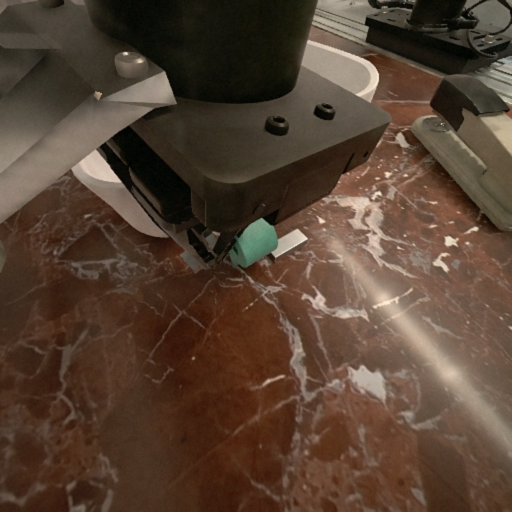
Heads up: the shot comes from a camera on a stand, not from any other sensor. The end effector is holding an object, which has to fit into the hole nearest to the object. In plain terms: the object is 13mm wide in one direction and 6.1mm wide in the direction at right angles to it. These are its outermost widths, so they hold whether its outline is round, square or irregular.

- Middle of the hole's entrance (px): (231, 244)
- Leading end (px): (218, 242)
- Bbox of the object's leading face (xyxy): [211, 232, 224, 251]
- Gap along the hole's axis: 6.2 mm
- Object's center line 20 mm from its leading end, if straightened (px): (189, 257)
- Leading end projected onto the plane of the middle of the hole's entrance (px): (226, 237)
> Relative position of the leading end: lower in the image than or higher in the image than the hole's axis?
Higher
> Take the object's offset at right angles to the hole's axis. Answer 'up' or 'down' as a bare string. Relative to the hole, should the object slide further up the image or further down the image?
down
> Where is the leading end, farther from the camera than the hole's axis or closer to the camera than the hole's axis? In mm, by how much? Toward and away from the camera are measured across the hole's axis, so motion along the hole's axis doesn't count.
Unclear from this view: probably between 1.0 mm farther and 13.0 mm farther. I'd look again from closer, or from another side.
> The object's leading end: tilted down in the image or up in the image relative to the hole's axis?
Up
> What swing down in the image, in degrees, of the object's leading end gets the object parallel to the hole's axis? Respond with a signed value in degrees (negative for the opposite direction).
+8
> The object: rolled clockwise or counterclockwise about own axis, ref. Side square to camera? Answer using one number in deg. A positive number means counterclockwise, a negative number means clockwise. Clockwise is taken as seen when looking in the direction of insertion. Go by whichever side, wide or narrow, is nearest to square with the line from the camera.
+22
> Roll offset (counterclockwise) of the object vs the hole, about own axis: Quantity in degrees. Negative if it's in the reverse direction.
-2
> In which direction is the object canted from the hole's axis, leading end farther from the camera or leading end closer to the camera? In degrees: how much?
Farther, 4°
